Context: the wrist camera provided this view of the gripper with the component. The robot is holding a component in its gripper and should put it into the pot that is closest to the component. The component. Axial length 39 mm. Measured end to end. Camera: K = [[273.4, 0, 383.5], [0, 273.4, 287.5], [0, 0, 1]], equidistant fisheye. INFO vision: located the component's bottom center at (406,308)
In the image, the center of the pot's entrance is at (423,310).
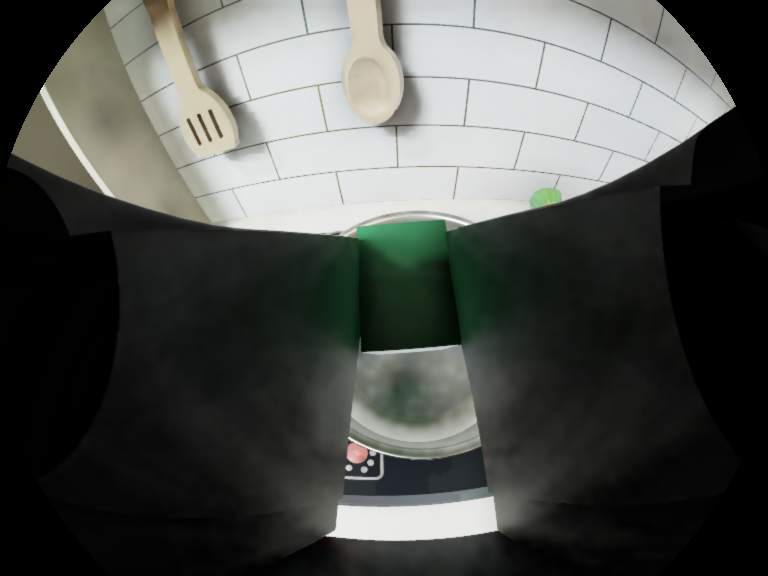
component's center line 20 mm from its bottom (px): (406,297)
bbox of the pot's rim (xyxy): [292, 213, 548, 451]
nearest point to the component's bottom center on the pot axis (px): (423,304)
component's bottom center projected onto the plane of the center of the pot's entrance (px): (406,313)
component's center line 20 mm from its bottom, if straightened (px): (406,282)

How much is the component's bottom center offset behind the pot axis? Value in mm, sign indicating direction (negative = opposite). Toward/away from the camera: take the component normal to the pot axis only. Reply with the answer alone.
-2.0

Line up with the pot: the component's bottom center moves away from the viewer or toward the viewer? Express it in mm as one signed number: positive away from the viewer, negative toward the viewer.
2.0

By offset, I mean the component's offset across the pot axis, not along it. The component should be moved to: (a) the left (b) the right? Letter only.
b

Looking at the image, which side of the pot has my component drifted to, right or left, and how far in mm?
Left, 7.0 mm

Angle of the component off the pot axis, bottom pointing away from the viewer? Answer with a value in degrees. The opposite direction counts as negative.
16

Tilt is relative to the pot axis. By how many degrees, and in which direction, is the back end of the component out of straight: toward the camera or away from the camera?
16°, toward the camera
